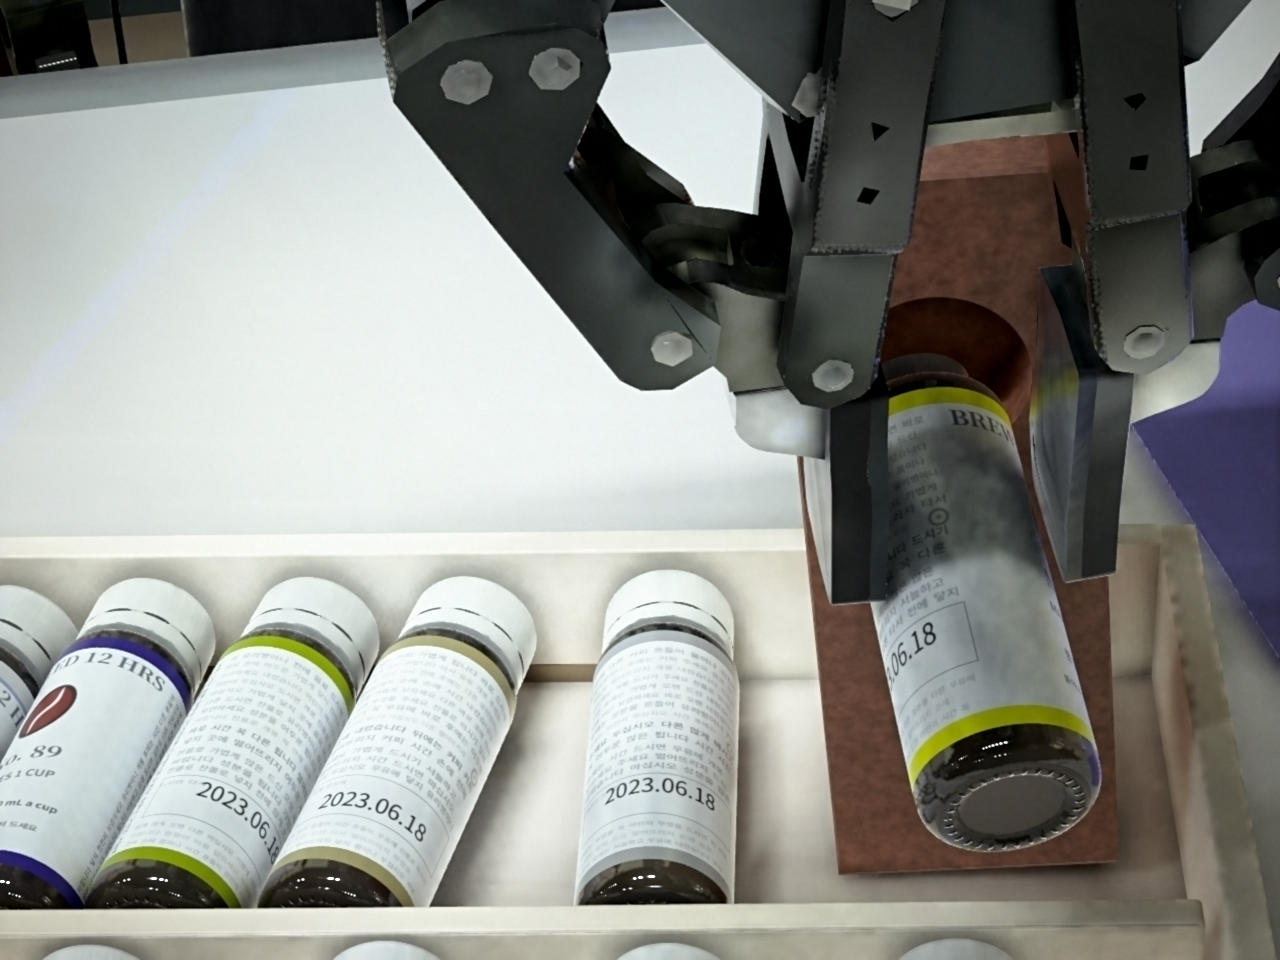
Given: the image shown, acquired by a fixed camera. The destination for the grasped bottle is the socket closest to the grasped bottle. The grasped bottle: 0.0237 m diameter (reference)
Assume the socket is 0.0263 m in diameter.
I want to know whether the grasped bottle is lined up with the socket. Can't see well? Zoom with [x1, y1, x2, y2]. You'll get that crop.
[490, 170, 1280, 960]
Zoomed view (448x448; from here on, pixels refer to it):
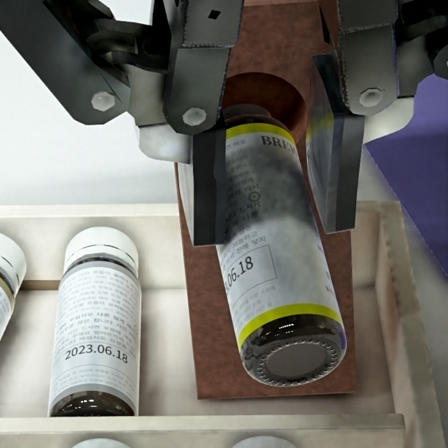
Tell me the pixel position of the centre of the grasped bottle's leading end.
(239, 125)
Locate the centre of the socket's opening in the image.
(253, 117)
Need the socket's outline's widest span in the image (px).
108
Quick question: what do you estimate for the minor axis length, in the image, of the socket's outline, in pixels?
90
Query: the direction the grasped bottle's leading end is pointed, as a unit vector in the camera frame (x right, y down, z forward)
[-0.13, -0.77, 0.63]
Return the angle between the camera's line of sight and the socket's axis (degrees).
33
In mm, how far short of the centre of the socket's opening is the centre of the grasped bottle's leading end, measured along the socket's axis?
6 mm
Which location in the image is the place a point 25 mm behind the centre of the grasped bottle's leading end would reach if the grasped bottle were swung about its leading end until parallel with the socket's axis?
(241, 184)
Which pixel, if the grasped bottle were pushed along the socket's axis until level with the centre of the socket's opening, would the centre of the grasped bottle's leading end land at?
(239, 112)
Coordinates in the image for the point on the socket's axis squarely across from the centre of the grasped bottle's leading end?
(254, 131)
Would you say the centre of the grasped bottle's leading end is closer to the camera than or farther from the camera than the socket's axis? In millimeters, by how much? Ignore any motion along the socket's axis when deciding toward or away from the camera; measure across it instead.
2 mm closer
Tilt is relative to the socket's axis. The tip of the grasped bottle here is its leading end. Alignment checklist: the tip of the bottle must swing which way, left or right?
right
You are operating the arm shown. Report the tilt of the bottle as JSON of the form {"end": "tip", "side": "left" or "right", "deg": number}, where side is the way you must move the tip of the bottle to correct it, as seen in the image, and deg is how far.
{"end": "tip", "side": "right", "deg": 9}
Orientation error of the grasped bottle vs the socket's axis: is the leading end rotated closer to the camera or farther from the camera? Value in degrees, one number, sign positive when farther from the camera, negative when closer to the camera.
-17
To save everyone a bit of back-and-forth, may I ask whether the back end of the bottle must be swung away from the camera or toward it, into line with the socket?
Toward
